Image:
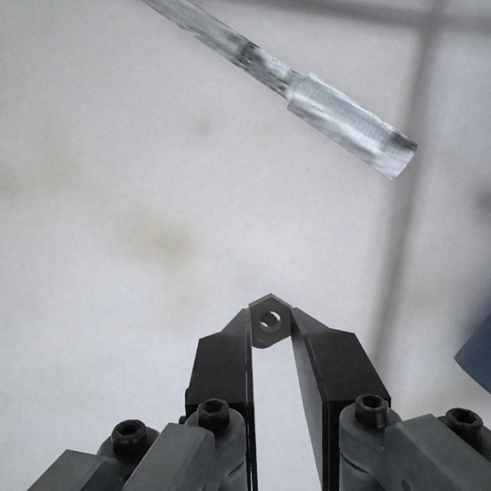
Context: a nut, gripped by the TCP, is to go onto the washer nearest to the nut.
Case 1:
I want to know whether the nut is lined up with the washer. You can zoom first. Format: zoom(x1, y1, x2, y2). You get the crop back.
zoom(190, 240, 320, 370)
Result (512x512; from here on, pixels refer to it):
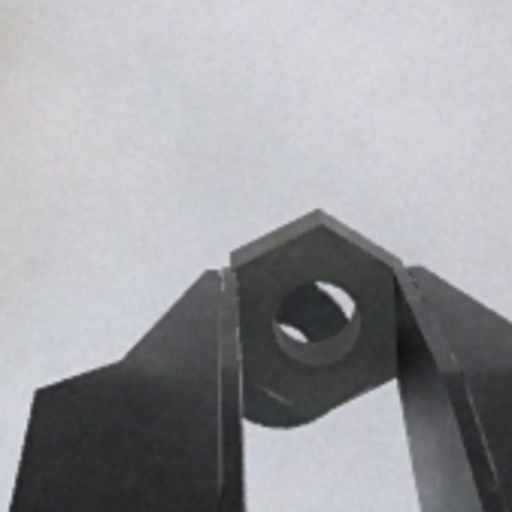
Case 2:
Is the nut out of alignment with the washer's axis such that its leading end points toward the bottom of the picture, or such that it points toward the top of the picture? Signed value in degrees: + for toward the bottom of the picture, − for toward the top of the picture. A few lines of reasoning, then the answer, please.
Leading end at [312, 300]
10 mm back along its center line: [320, 341]
If it were straight, that would be at [317, 319]
The difference has a component of 22.2 px toward the bottom of the picture
At about 13.14 px/mm, that's 22.2 / 13.14 = 1.7 mm
Its tail end leans asin(1.7 / 10) = 10° that way, so its leading end points toward the top of the picture
Final answer: -10
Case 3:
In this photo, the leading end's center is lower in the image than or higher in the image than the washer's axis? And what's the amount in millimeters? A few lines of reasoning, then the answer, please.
Leading end at [312, 300], washer at [280, 354]
Gap along the axis ≈ 5.9 mm
Pushed straight on, it lands at [310, 290]
Its miss has a component of 64.3 px toward the top of the picture
Scale that way ≈ 11.69 px/mm
Offset = 64.3 / 11.69 = 5.5 mm
Final answer: higher, 5.5 mm
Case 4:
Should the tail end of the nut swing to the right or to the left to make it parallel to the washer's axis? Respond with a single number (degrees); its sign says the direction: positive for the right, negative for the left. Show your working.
Leading end at [312, 300]
10 mm back along its center line: [320, 341]
If it were straight, that would be at [317, 319]
The difference has a component of 3.1 px to the right
At about 13.11 px/mm, that's 3.1 / 13.11 = 0.2 mm
Its tail end leans asin(0.2 / 10) = 1° that way, so its leading end points to the left
Final answer: -1
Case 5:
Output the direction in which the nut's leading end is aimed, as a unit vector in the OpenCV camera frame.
[0.00, -0.15, 0.99]
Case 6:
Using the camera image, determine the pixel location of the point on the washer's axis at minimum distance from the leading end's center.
[282, 367]
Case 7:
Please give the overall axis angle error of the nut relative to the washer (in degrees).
10 deg
